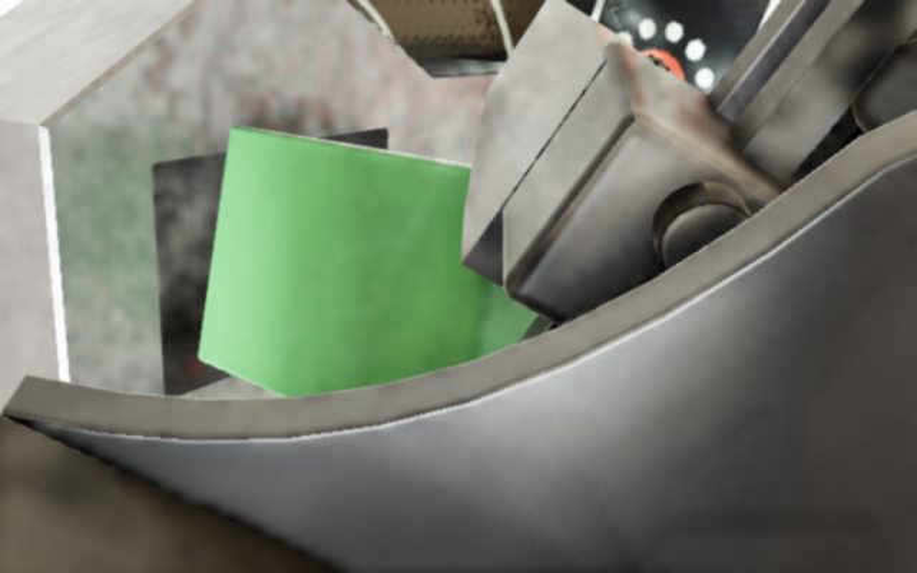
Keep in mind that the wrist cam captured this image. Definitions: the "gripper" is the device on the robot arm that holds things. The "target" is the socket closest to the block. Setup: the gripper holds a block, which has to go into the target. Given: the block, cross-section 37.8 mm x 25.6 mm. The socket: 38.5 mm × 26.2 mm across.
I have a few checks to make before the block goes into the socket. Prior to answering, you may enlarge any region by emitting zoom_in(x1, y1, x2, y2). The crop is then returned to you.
zoom_in(130, 13, 690, 573)
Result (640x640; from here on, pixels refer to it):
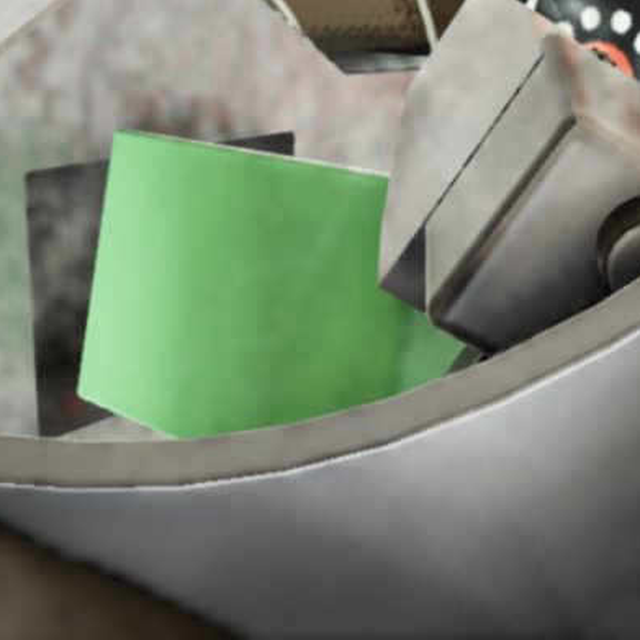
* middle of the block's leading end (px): (244, 272)
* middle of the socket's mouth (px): (178, 273)
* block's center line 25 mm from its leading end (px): (423, 323)
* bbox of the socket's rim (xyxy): [23, 130, 294, 444]
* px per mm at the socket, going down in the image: 9.5
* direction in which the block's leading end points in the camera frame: [-0.73, -0.21, 0.66]
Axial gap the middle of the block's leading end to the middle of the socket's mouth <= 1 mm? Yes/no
no
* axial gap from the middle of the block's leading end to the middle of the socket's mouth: 5.7 mm
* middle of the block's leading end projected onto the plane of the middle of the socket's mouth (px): (204, 264)
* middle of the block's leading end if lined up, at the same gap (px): (218, 282)
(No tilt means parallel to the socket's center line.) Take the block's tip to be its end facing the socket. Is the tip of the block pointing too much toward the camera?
No
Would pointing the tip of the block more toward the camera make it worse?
No
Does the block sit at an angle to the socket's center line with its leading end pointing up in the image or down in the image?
up
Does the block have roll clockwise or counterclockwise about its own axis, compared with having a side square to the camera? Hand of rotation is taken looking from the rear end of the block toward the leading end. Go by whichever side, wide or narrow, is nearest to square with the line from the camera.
counterclockwise
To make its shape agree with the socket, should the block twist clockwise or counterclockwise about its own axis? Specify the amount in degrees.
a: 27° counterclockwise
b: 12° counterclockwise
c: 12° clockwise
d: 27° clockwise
b
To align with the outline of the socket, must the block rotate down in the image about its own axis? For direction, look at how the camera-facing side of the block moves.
yes
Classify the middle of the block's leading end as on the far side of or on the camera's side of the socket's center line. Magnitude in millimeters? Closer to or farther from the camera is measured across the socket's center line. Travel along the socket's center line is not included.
far side, 3.6 mm
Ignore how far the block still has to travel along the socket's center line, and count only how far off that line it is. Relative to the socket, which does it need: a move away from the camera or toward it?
toward
